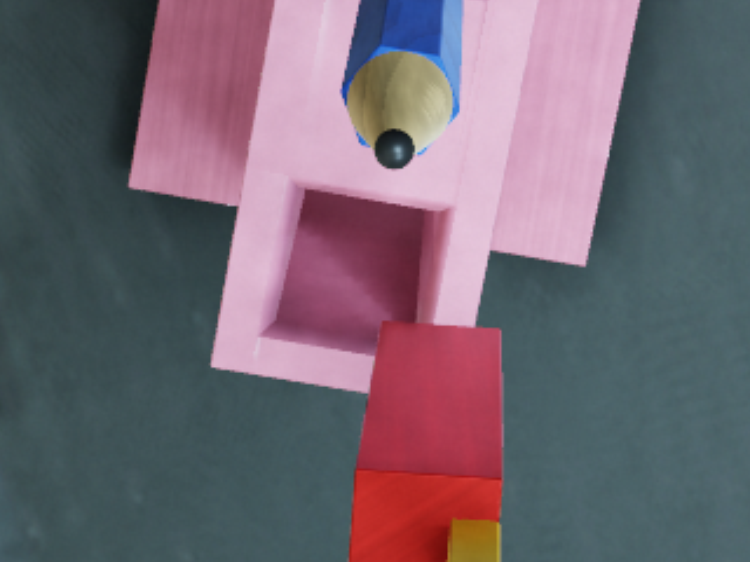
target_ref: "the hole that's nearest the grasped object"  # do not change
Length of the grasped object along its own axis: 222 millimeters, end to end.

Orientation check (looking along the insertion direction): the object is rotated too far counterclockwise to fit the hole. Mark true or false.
True
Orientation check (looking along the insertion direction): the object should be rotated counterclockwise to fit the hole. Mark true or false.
False
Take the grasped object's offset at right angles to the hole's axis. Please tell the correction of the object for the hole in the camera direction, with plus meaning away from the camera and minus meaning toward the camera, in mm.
-4.4 mm
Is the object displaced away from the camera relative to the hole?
Yes
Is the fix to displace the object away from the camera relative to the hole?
No
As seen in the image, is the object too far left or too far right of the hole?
Too far right
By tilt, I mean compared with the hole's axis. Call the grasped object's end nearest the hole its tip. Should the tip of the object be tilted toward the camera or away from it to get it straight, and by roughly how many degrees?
Toward the camera, 5°
